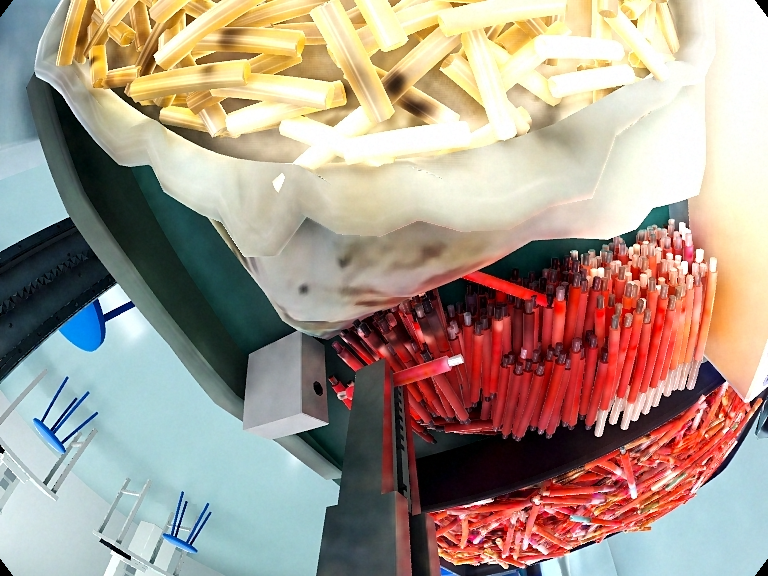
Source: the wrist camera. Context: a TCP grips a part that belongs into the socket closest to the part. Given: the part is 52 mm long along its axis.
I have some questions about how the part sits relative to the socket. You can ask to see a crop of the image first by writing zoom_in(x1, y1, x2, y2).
zoom_in(280, 360, 380, 460)
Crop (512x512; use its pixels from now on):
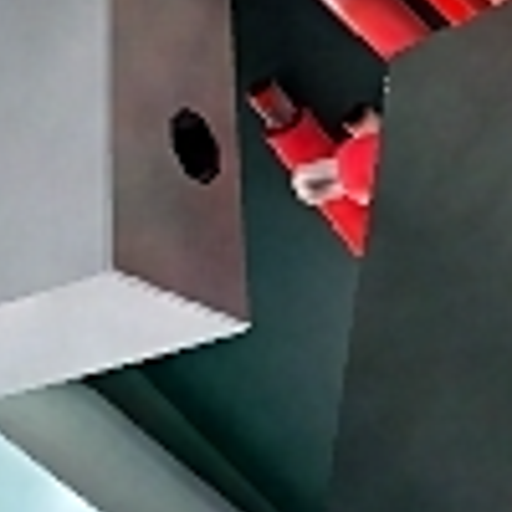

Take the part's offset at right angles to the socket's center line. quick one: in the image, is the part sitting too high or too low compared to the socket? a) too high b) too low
b

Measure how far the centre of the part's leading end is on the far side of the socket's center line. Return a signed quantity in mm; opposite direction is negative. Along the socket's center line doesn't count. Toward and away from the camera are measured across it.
-4.9

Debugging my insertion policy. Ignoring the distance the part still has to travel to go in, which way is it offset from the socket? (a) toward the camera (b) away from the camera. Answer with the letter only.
a

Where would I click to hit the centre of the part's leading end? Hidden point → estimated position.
(302, 186)

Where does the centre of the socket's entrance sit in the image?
(195, 146)

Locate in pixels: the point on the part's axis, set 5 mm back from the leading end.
(353, 172)

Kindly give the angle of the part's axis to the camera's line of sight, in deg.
54

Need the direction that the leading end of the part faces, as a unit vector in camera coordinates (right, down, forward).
[-0.85, 0.38, 0.37]

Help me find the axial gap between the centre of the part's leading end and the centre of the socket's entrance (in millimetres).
11.3

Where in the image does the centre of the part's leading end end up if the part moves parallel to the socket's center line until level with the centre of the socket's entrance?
(190, 224)

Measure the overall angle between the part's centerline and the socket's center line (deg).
6

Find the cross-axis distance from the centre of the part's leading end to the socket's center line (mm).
7.7
